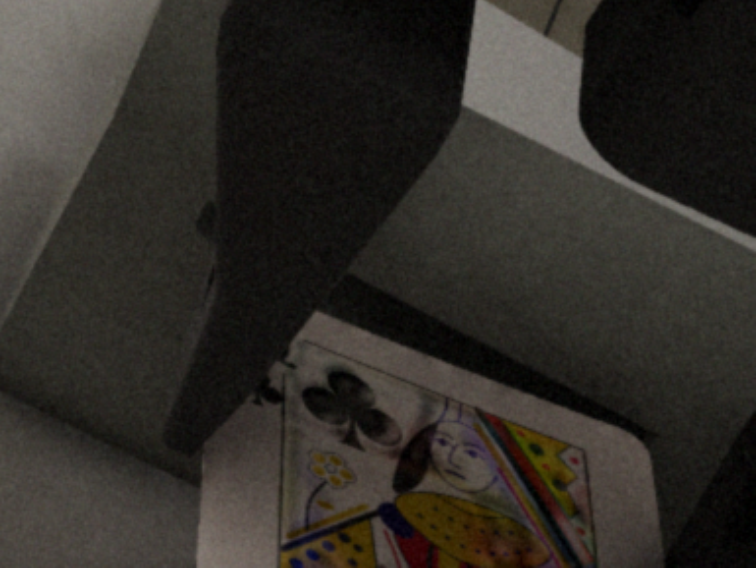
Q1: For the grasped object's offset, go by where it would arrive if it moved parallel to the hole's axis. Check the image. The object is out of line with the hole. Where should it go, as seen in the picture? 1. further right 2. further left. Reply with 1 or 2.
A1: 2
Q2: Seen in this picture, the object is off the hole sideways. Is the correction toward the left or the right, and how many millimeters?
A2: Toward the left, 2 mm
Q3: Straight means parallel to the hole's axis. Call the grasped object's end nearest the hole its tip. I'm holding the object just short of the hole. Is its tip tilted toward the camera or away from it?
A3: Toward the camera.
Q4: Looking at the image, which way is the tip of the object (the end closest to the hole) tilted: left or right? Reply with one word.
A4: left
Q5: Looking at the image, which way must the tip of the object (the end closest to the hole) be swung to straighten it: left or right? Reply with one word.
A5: right
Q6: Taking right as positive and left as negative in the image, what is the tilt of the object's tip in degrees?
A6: -8.2°
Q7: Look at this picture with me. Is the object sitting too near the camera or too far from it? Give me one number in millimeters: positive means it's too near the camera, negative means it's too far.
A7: +5 mm
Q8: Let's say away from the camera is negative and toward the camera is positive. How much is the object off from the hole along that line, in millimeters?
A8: +5 mm
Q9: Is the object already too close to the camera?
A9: Yes
